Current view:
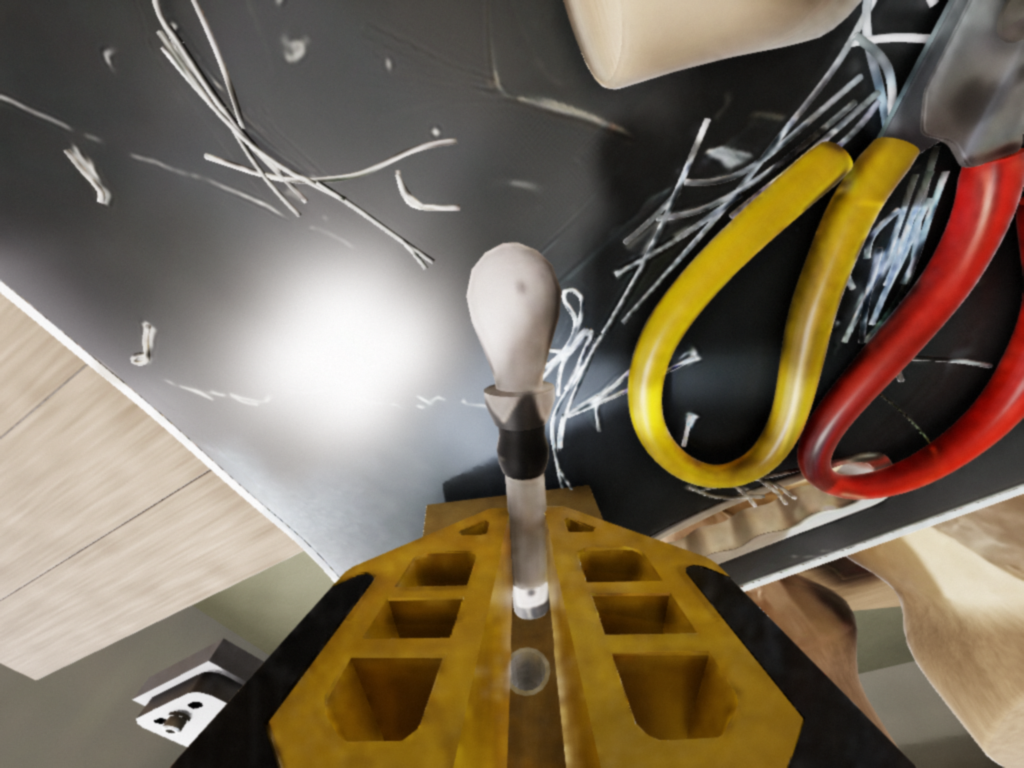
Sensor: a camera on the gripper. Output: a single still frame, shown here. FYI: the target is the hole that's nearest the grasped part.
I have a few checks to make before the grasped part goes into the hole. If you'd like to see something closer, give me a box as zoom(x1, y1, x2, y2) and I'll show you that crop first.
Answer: zoom(380, 478, 670, 768)
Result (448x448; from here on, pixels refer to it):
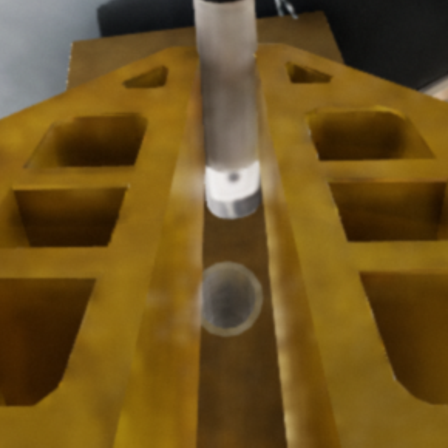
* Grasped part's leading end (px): [234, 208]
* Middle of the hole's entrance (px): [226, 297]
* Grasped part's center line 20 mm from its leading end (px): [229, 100]
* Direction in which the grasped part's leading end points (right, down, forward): [0.05, 0.96, 0.28]
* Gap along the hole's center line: 19 mm
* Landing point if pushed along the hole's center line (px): [239, 278]

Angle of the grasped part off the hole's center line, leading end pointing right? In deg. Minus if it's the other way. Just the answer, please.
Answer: -1

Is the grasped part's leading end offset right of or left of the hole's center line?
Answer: Right

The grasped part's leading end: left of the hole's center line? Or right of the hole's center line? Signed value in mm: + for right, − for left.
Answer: 2

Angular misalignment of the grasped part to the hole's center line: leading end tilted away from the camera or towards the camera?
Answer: Towards

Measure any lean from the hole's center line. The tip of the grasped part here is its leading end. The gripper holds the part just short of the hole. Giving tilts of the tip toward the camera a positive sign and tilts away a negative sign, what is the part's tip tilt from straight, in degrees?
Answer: +11°

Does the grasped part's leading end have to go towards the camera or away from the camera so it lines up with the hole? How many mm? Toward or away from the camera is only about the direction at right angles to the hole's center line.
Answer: 3 mm towards

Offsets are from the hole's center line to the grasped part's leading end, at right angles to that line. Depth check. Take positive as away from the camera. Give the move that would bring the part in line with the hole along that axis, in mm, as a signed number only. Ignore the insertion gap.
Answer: -3
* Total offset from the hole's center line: 4 mm
